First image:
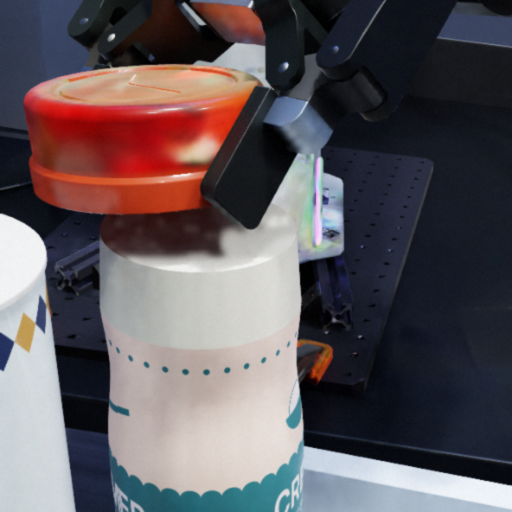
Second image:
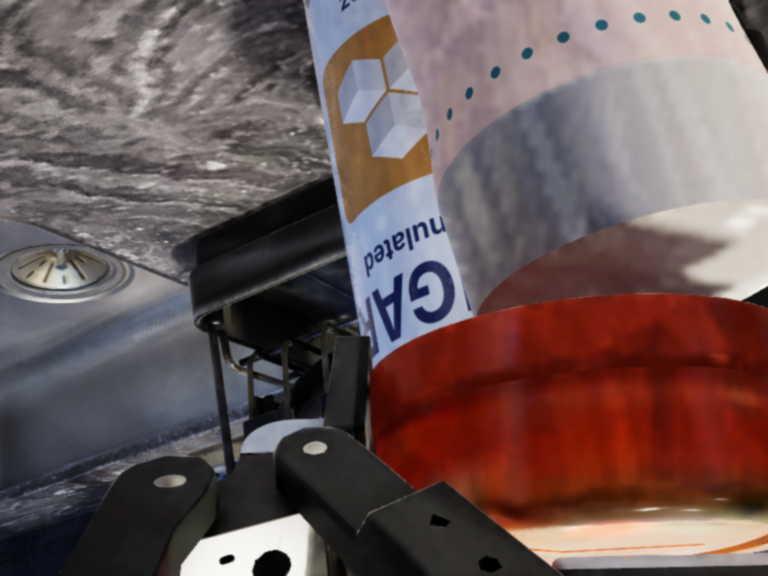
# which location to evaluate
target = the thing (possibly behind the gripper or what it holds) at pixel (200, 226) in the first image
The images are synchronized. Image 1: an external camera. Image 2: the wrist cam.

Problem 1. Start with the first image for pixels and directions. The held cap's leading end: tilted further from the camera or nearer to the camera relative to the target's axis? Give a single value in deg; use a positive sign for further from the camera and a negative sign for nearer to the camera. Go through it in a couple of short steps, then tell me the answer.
Leading end at (159, 177)
30 mm back along its center line: (148, 85)
If it were straight, that would be at (154, 87)
The difference has a component of 3.5 px further from the camera
At about 0.99 px/mm, that's 3.5 / 0.99 = 3.5 mm
Its rear end leans asin(3.5 / 30) = 7° that way, so its leading end points nearer to the camera
Final answer: -7
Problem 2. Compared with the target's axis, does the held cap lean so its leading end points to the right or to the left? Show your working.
Leading end at (159, 177)
30 mm back along its center line: (148, 85)
If it were straight, that would be at (154, 87)
The difference has a component of 6.1 px to the left
At about 3.37 px/mm, that's 6.1 / 3.37 = 1.8 mm
Its rear end leans asin(1.8 / 30) = 3° that way, so its leading end points to the right
Final answer: right
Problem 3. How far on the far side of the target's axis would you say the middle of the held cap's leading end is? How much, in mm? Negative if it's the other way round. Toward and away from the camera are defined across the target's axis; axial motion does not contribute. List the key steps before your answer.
The first image: leading end at (159, 177), target at (200, 226)
The second image: leading end at (575, 375), target at (641, 289)
Let g be the gap along the axis, d the offset away from the first image's camera, and s the offset to the right in the first image
s ≈ -12.1 mm
In the first image it looks 15.9 mm out along the axis: 0.9 g + 0.43 d + 0.01 s = 15.9
In the second image it looks 11.7 mm out along the axis: 0.94 g - 0.28 d - 0.18 s = 11.7
Solving: g = 13.1 mm, d = 9.9 mm
Final answer: 9.9
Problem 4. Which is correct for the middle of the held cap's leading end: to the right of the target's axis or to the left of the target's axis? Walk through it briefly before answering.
Leading end at (159, 177), target at (200, 226)
Gap along the axis ≈ 13.0 mm
Pushed straight on, it lands at (161, 214)
Its miss has a component of 38.2 px to the left
Scale that way ≈ 3.16 px/mm
Offset = 38.2 / 3.16 = 12.1 mm
Final answer: left
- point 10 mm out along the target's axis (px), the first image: (199, 198)
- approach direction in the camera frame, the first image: [-0.09, 0.87, 0.48]
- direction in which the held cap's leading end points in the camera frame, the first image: [0.00, 0.92, 0.39]
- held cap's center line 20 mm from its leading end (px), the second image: (591, 486)
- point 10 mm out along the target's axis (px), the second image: (657, 339)
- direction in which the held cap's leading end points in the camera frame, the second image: [-0.04, -0.91, 0.42]
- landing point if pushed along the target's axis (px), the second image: (557, 310)
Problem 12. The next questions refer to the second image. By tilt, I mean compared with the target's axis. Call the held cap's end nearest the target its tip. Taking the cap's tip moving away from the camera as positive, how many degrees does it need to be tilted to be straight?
-3°
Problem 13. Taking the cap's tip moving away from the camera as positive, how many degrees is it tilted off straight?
3°
